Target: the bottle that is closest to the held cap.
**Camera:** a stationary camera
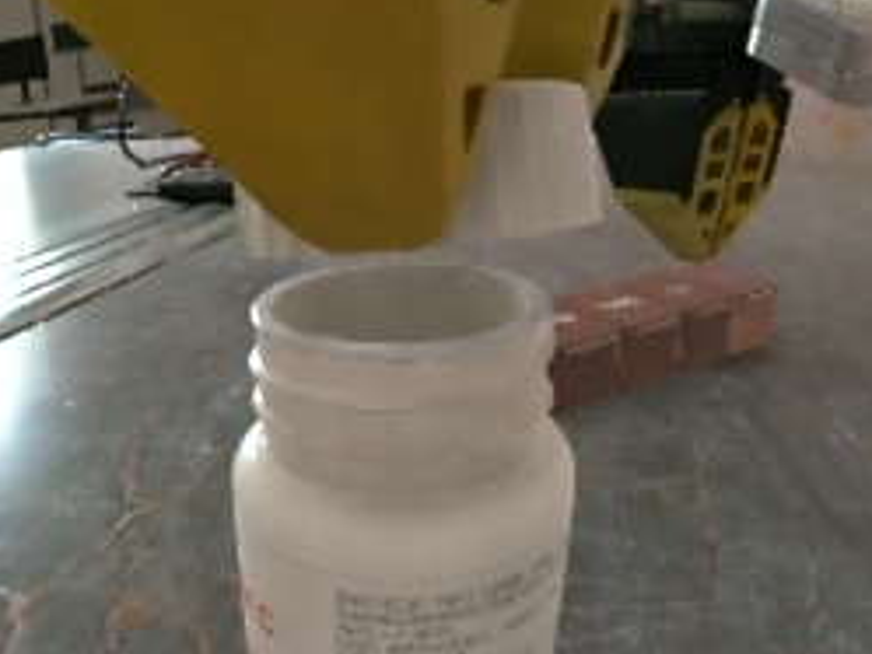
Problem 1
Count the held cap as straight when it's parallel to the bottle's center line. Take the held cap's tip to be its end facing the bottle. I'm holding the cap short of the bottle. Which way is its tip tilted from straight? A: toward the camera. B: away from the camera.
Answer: A

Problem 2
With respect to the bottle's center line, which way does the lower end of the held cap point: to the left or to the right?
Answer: right

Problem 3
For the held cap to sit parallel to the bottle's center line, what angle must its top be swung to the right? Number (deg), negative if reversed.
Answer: 4
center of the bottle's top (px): x=400, y=298
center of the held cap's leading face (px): x=422, y=233
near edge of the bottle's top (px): x=399, y=352
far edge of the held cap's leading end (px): x=421, y=223
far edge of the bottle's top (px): x=400, y=259
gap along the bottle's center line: 7.7 mm
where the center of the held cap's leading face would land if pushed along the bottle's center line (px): x=424, y=297
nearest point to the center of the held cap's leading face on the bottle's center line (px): x=397, y=234
